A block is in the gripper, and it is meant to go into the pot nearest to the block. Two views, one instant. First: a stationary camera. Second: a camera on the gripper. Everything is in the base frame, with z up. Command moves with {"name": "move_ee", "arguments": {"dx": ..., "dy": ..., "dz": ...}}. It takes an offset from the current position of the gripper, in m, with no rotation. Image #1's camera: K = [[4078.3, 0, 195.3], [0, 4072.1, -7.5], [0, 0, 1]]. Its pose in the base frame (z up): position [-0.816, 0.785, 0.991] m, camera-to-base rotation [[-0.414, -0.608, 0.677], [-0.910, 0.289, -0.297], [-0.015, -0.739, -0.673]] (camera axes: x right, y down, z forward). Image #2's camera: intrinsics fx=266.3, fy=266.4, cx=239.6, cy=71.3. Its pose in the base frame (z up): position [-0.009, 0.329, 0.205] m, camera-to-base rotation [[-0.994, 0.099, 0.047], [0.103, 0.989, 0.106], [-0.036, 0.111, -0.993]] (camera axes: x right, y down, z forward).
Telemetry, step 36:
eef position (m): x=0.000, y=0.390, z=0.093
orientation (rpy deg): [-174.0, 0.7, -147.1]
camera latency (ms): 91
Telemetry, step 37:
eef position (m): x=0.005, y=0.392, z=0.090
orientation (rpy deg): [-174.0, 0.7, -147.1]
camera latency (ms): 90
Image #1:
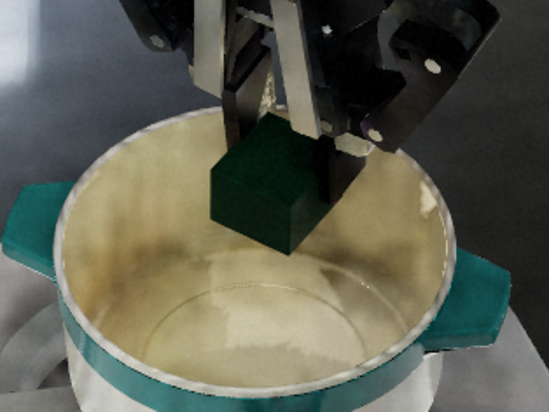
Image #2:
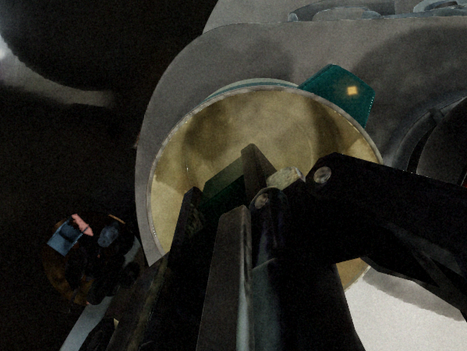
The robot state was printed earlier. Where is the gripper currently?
x=0.005, y=0.392, z=0.090

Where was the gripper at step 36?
x=0.000, y=0.390, z=0.093

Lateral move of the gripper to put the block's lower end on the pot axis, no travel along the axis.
{"name": "move_ee", "arguments": {"dx": -0.008, "dy": 0.012, "dz": 0.000}}

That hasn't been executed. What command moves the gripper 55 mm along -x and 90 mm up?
{"name": "move_ee", "arguments": {"dx": -0.055, "dy": 0.000, "dz": 0.090}}
